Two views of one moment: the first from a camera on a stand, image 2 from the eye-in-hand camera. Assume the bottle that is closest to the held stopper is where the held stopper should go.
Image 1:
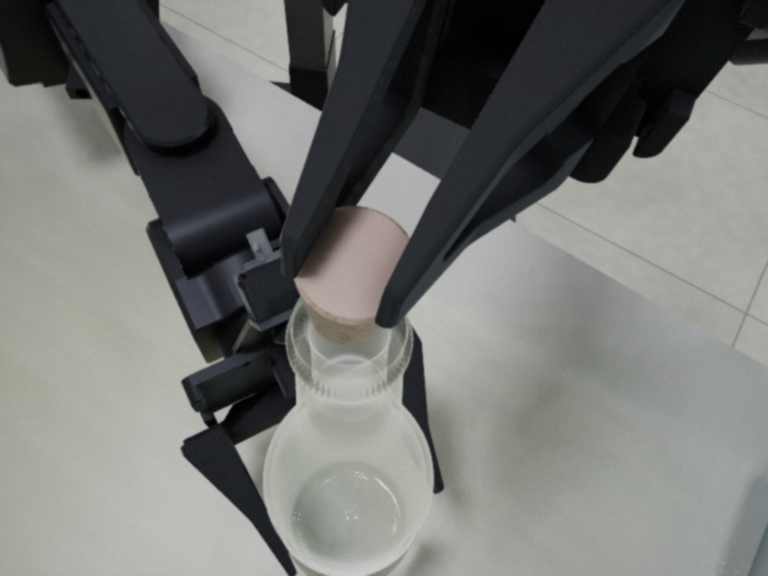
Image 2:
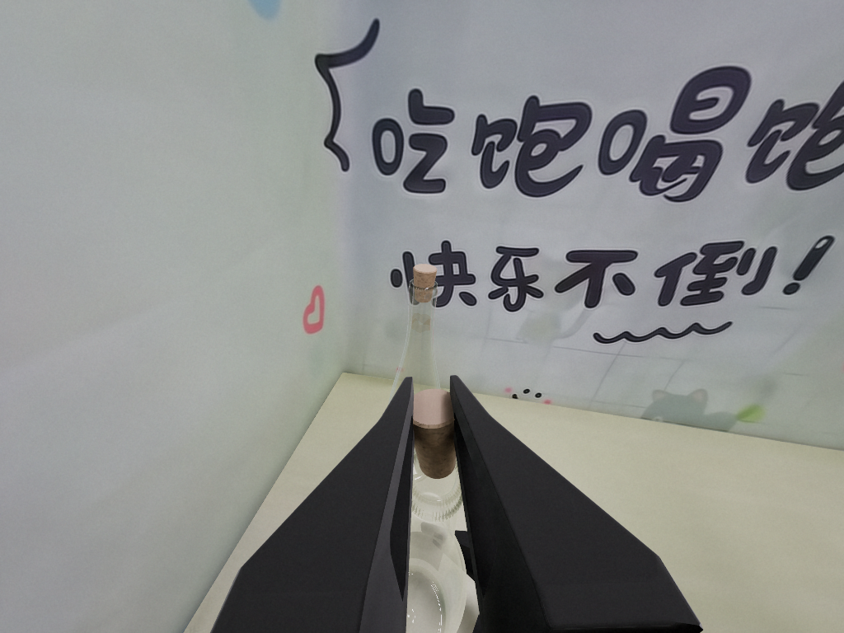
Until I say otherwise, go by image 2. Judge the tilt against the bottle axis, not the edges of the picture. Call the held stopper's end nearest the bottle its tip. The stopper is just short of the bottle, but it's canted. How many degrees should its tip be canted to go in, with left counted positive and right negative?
+10°
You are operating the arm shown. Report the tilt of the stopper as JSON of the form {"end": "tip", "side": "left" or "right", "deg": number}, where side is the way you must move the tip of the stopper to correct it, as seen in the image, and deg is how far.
{"end": "tip", "side": "left", "deg": 10}
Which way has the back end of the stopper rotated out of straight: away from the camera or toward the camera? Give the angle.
Away from the camera, 7°
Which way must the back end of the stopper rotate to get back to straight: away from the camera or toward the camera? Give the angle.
Toward the camera, 7°
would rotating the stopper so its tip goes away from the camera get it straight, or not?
yes
